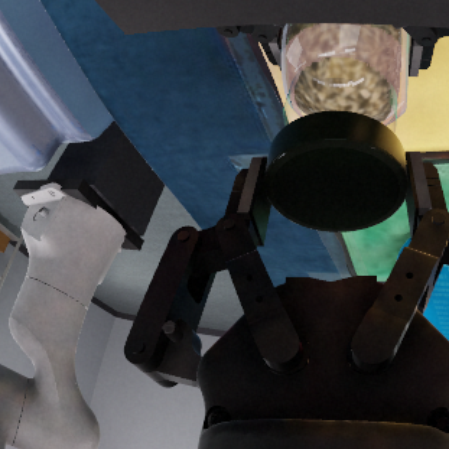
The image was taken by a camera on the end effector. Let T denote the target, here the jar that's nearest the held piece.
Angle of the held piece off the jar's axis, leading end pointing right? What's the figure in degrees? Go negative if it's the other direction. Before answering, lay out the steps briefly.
Leading end at [336, 163]
10 mm back along its center line: [336, 179]
If it were straight, that would be at [334, 180]
The difference has a component of 2.0 px right
At about 2.19 px/mm, that's 2.0 / 2.19 = 0.9 mm
Its back end leans asin(0.9 / 10) = 5° that way, so its leading end points left
Answer: -5
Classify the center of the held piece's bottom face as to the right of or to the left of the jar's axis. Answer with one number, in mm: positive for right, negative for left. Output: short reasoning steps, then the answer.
Leading end at [336, 163], jar at [341, 108]
Gap along the axis ≈ 38.3 mm
Pushed straight on, it lands at [345, 109]
Its miss has a component of 4.5 px right
Scale that way ≈ 1.86 px/mm
Offset = 4.5 / 1.86 = 2.4 mm
Answer: +2.4
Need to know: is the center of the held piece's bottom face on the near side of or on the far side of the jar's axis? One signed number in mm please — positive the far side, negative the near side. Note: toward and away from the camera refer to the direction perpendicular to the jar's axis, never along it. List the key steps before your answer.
Leading end at [336, 163], jar at [341, 108]
Gap along the axis ≈ 38.3 mm
Pushed straight on, it lands at [345, 109]
Its miss has a component of 0.7 px to the near side
Scale that way ≈ 1.37 px/mm
Offset = 0.7 / 1.37 = 0.5 mm
Answer: -0.5
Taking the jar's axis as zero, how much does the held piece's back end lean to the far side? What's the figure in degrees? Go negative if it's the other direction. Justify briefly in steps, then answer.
Leading end at [336, 163]
10 mm back along its center line: [336, 179]
If it were straight, that would be at [334, 180]
The difference has a component of 1.0 px to the near side
At about 1.33 px/mm, that's 1.0 / 1.33 = 0.8 mm
Its back end leans asin(0.8 / 10) = 5° that way, so its leading end points to the far side
Answer: -5
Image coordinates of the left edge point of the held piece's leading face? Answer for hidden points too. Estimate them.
[268, 156]
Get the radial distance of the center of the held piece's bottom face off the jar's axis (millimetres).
2.5
